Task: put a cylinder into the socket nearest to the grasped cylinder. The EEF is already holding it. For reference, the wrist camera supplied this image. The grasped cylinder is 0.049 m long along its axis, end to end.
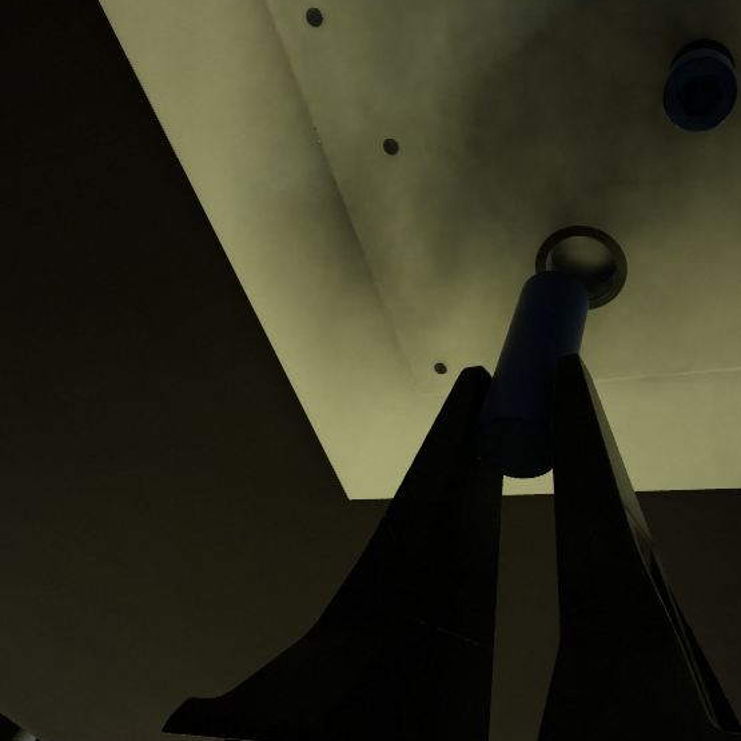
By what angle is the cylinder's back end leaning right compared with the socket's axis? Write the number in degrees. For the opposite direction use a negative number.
3

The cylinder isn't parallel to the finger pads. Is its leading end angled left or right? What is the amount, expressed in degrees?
0°

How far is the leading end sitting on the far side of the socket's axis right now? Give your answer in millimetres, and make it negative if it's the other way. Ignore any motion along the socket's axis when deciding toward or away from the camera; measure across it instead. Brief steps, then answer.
Leading end at (554, 299), socket at (580, 269)
Gap along the axis ≈ 10.4 mm
Pushed straight in, it lands at (562, 279)
Its miss has a component of 14.9 px farther from the camera
Scale that way ≈ 3.72 px/mm
Offset = 14.9 / 3.72 = 4.0 mm
So: 4.0

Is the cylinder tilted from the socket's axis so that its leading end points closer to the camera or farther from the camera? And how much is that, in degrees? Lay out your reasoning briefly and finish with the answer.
If it were straight, the cylinder would be seen about 30° from end-on
It's seen about 35° from end-on
Its back end leans 35 - 30 = 5° farther from the camera, so its leading end points closer to the camera
So: Closer, 5°

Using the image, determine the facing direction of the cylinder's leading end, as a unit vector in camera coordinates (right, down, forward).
[0.22, -0.66, 0.72]

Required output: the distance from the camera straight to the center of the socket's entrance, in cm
17.2 cm

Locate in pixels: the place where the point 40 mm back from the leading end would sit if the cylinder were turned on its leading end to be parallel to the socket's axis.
(518, 399)
